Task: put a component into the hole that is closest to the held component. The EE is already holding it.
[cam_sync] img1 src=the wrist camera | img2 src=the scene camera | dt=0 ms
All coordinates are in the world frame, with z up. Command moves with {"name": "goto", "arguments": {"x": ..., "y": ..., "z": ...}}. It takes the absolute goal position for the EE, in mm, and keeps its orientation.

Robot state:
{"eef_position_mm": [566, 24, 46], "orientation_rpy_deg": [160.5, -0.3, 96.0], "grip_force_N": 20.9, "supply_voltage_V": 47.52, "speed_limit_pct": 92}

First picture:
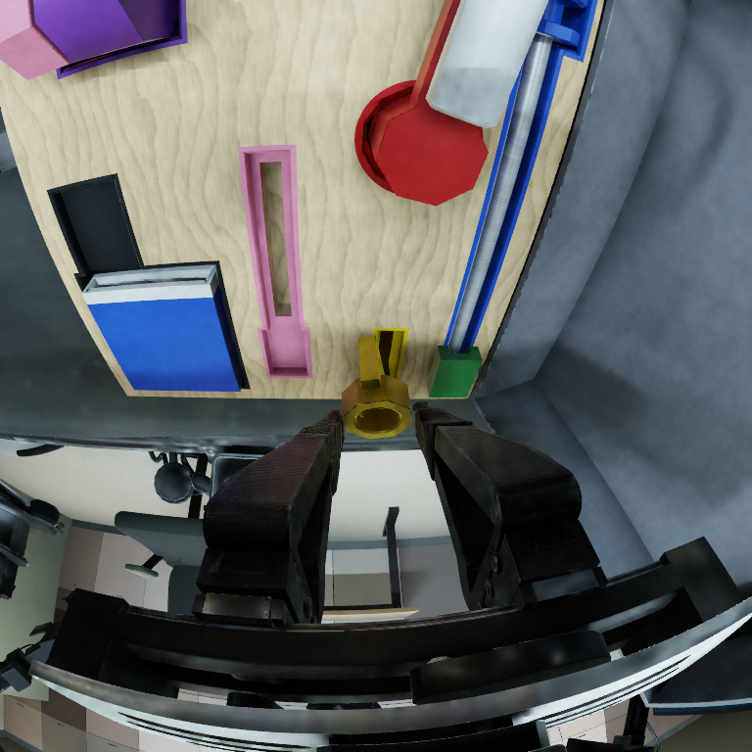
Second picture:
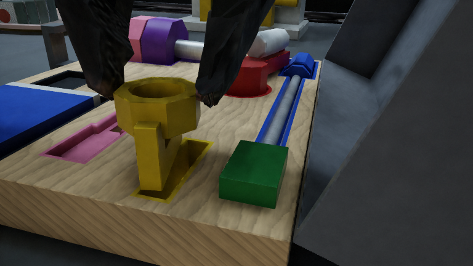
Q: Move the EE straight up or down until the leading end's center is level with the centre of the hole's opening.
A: {"name": "goto", "arguments": {"x": 566, "y": 24, "z": 45}}
